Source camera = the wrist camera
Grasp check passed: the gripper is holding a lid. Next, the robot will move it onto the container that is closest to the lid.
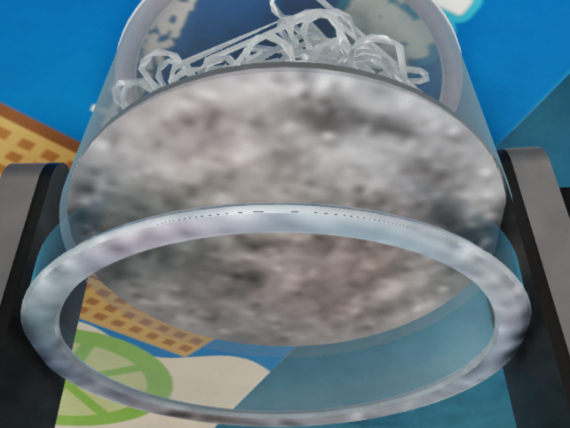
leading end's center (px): (280, 299)
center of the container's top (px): (289, 233)
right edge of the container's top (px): (508, 235)
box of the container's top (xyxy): [60, 61, 511, 349]
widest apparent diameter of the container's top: 451 px
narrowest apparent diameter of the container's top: 286 px
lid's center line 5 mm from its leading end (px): (279, 337)
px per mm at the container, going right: 7.6
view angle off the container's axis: 52.3°
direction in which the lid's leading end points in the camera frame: [-0.02, -0.74, 0.67]
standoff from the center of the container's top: 7.3 mm
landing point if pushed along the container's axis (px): (281, 252)

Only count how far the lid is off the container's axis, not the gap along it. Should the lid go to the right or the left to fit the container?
It should go to the right.

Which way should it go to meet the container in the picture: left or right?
Right

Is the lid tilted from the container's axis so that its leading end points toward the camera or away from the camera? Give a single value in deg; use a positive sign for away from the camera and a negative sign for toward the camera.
-6.8

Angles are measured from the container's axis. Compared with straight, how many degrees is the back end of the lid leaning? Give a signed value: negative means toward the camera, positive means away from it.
+6.8°

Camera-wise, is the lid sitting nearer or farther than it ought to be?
farther

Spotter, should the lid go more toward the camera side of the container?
Yes

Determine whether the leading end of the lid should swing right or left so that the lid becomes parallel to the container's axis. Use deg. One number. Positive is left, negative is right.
-0.2
